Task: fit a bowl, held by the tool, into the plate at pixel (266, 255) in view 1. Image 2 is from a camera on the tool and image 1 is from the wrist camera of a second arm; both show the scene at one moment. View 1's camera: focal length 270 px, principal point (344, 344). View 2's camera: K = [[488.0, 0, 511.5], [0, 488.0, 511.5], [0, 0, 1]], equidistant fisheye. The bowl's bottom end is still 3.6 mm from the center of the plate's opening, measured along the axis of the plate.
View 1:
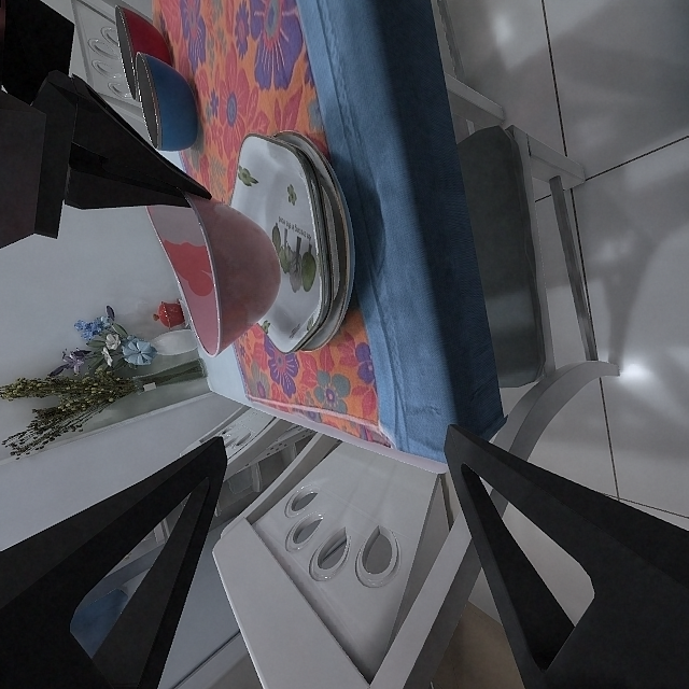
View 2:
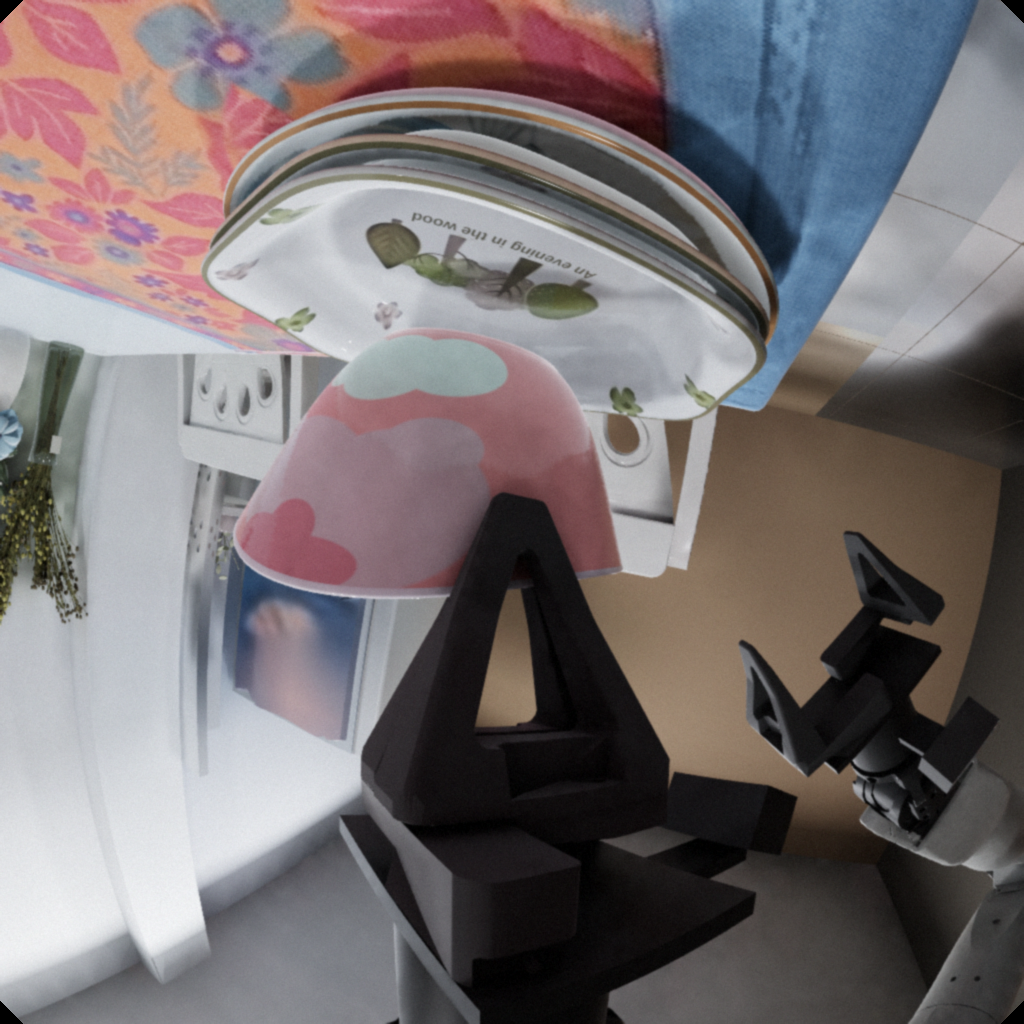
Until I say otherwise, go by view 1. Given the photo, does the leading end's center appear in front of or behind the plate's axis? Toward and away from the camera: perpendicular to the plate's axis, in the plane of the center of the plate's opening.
Behind
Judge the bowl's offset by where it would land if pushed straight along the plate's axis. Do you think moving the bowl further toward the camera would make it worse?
No
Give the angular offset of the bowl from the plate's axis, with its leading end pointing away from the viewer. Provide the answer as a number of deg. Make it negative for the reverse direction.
1
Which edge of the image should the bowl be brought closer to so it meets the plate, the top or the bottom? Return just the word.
top
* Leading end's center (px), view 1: (264, 267)
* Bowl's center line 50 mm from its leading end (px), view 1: (211, 271)
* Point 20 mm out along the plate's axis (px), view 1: (246, 256)
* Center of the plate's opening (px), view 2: (474, 343)
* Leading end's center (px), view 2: (471, 359)
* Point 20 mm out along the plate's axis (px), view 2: (461, 394)
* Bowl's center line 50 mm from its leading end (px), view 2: (443, 486)
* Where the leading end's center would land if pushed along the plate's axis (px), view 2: (473, 351)
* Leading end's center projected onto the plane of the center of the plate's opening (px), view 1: (267, 267)
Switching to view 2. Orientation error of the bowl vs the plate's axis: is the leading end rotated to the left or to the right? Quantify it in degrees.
Left, 1 degree
